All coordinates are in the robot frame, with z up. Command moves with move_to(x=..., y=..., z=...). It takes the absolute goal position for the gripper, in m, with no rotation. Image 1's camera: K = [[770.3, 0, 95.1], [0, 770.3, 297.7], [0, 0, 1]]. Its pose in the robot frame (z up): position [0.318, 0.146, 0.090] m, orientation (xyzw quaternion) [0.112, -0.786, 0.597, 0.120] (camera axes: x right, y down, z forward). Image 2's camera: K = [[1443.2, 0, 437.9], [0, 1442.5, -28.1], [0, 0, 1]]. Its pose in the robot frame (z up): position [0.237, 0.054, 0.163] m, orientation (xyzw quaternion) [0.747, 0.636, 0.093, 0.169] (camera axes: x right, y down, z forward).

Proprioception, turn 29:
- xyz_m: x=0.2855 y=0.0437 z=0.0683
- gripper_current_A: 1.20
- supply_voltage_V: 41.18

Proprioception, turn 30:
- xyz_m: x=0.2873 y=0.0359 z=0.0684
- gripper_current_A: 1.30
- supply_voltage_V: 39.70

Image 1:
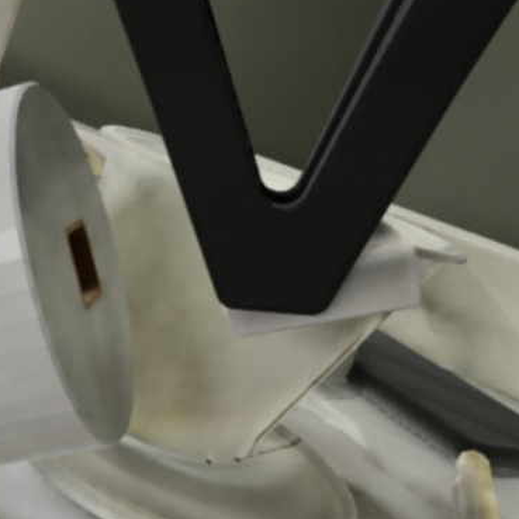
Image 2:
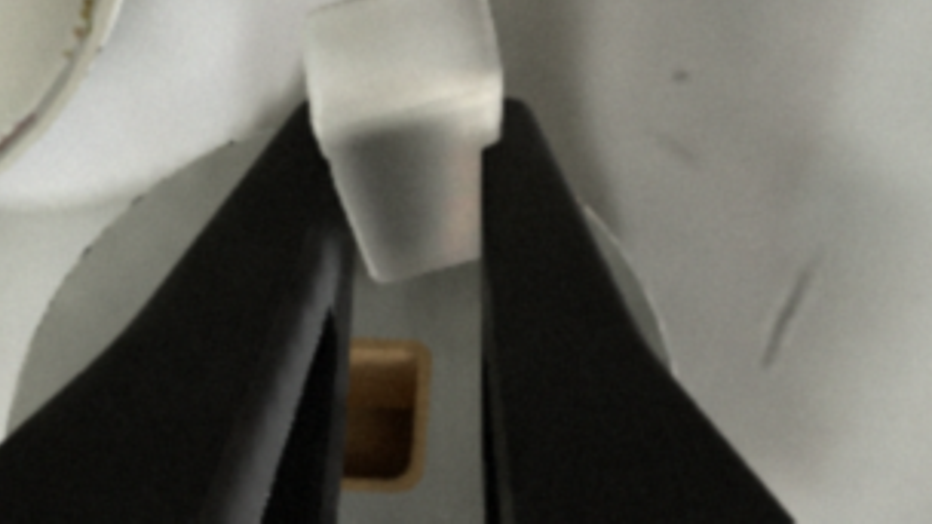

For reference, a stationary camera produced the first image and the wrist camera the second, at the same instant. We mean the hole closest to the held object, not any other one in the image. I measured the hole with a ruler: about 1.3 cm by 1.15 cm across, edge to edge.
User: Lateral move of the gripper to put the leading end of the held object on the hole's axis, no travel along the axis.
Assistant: move_to(x=0.2908, y=0.0275, z=0.0757)
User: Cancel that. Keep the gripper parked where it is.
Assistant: move_to(x=0.2873, y=0.0359, z=0.0684)
